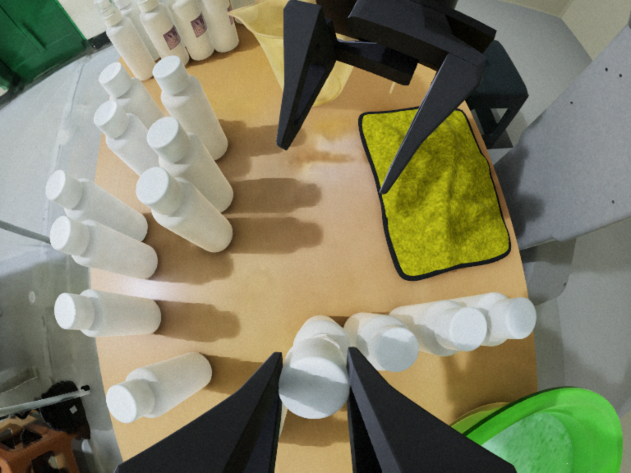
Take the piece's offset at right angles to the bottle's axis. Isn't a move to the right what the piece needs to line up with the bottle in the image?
Yes

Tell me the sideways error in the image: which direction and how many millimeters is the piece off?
Left, 4.2 mm

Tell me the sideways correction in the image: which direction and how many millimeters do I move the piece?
Right, 4.2 mm

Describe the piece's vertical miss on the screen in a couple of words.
Too far up

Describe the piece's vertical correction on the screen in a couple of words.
Move it down

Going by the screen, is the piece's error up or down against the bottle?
The error is up on the screen.

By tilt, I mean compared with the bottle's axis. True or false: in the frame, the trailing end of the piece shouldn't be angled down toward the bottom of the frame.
True
